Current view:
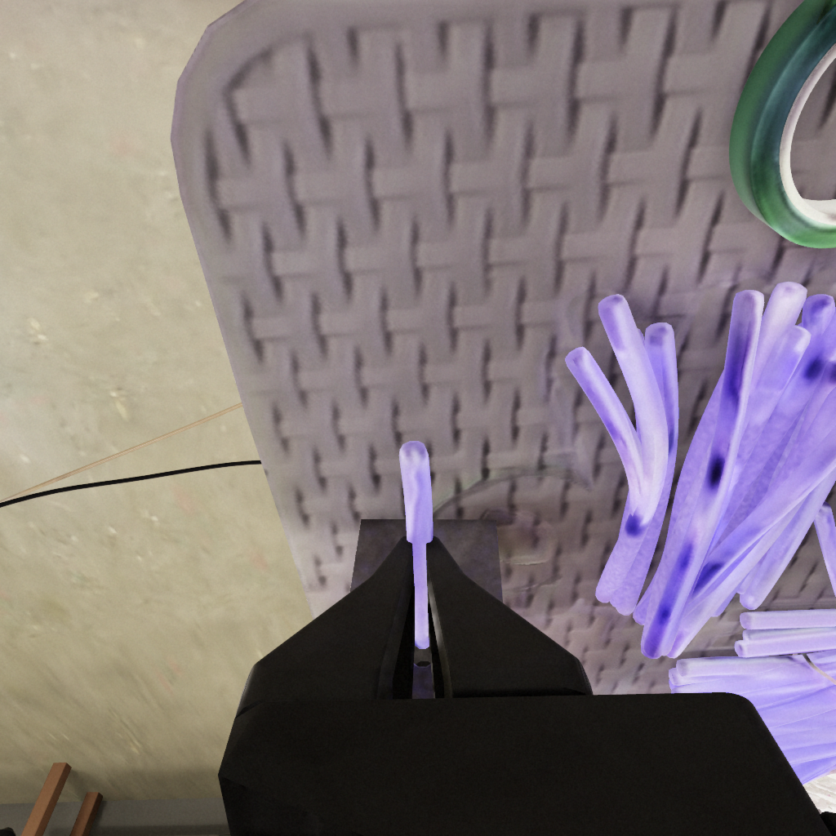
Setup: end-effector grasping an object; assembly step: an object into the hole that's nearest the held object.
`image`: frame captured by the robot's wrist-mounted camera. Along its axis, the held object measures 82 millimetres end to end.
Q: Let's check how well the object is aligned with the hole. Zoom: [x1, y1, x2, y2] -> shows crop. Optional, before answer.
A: [370, 580, 470, 680]
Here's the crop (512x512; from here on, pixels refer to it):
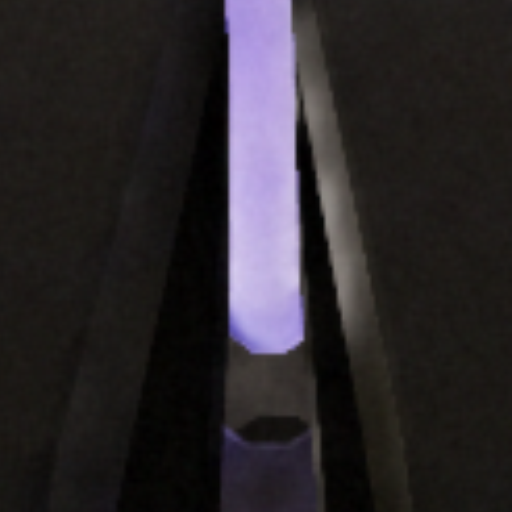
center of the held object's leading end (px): (270, 315)
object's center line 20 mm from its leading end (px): (260, 128)
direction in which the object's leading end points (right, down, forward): [0.03, 0.78, 0.62]
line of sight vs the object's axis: 30 degrees
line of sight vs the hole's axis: 29 degrees
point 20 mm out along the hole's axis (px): (256, 199)
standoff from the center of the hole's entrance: 2.9 mm
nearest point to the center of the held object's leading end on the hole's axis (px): (268, 356)
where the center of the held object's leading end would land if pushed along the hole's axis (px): (271, 340)
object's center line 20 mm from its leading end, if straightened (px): (257, 129)
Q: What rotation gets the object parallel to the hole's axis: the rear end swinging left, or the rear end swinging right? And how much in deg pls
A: 1 degree left
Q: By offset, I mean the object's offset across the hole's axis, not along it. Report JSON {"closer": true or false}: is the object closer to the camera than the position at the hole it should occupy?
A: {"closer": false}
